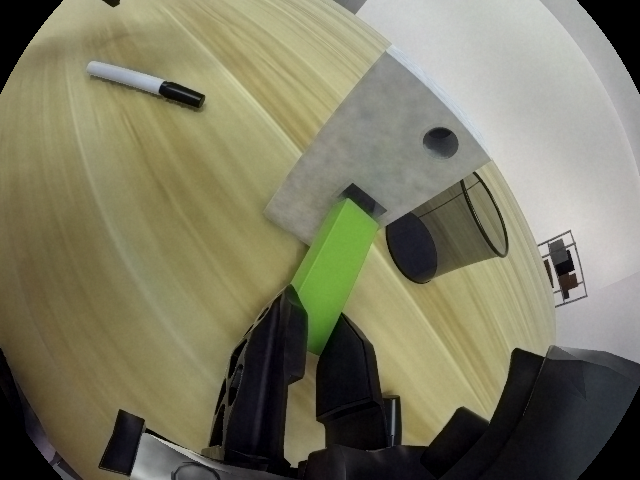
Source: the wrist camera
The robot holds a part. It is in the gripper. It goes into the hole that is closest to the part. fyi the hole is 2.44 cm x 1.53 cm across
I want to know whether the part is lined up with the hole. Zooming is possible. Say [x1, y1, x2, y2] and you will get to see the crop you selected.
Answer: [260, 110, 490, 340]
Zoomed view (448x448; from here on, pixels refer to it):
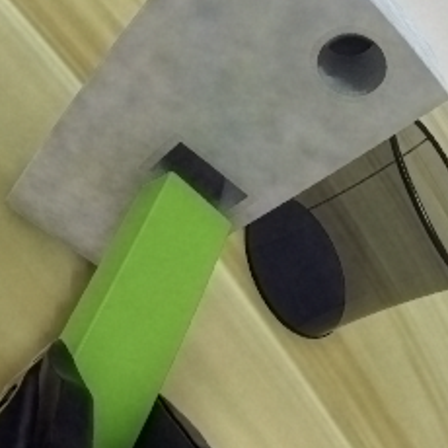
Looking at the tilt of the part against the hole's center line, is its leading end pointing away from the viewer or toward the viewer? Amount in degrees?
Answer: toward, 9 degrees
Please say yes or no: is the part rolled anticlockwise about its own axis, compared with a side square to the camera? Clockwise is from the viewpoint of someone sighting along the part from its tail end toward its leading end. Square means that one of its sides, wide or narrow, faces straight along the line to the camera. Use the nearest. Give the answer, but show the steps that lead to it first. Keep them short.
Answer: Across its leading end, its midline runs from (156, 177) to (216, 229)
Square to the camera, that would run from (149, 185) to (225, 222)
So it's rolled about 27° clockwise
So: no
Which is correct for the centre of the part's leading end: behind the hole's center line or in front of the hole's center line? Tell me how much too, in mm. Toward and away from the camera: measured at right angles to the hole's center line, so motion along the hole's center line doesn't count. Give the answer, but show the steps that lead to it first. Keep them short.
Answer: Leading end at (187, 203), hole at (198, 182)
Gap along the axis ≈ 4.5 mm
Pushed straight in, it lands at (191, 192)
Its miss has a component of 11.8 px away from the viewer
Scale that way ≈ 2.52 px/mm
Offset = 11.8 / 2.52 = 4.7 mm
So: behind, 4.7 mm
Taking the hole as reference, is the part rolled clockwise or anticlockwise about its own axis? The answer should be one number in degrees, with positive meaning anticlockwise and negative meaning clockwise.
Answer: -6
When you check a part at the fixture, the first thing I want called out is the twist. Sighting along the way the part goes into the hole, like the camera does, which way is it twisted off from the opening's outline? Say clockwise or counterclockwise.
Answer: clockwise
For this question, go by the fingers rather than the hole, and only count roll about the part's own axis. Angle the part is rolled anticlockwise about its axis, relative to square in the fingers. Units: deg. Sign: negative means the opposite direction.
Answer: -2
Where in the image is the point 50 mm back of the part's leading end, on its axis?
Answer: (107, 367)
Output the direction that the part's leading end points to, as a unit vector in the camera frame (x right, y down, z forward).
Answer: [0.43, -0.81, 0.40]
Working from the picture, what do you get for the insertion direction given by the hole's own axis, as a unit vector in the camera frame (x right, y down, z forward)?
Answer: [0.34, -0.76, 0.56]
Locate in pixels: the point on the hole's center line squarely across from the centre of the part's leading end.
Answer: (194, 193)
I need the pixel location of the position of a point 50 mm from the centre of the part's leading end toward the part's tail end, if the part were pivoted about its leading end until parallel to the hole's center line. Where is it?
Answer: (128, 365)
